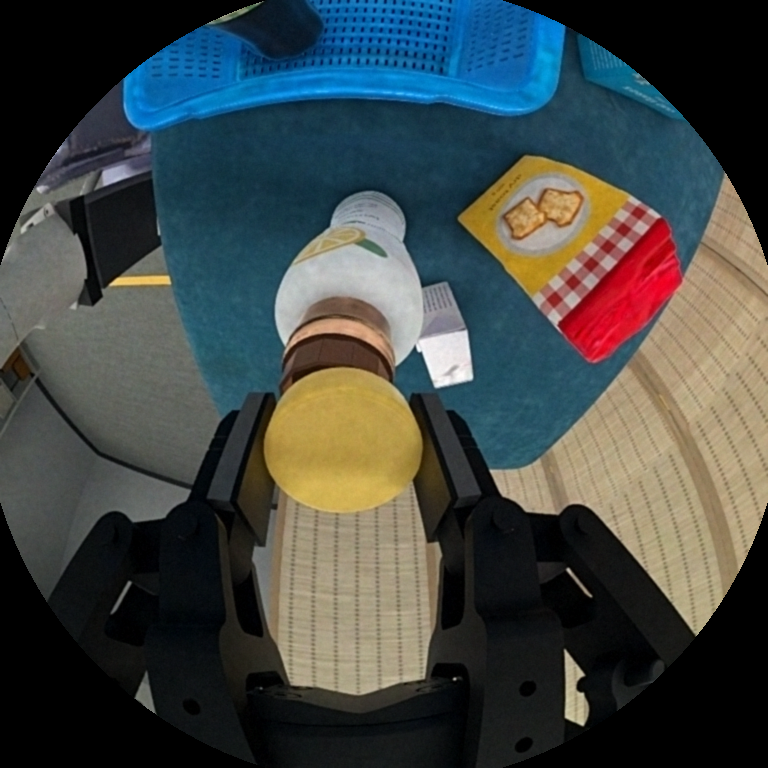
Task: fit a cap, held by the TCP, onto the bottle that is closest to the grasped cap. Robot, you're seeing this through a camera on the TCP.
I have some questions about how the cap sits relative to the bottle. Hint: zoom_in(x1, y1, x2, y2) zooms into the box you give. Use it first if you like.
zoom_in(200, 270, 450, 520)
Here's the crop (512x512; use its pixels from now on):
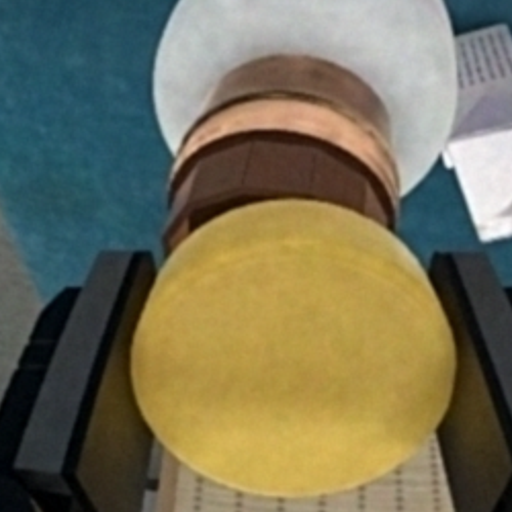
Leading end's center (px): (292,332)
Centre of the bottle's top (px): (271,271)
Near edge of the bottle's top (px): (281,188)
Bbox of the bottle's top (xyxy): [161, 187, 385, 333]
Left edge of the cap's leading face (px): (149,315)
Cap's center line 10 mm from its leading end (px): (293,376)
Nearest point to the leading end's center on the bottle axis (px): (262,329)
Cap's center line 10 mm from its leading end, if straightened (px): (285,396)
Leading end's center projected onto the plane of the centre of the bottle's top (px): (299,274)
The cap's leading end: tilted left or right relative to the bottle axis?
Left
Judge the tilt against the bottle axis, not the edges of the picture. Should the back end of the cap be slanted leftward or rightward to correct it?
It should be slanted leftward.
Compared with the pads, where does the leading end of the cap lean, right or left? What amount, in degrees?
1° left
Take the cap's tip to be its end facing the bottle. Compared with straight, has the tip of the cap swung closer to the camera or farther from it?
farther
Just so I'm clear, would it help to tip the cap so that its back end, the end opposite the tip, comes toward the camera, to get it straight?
No
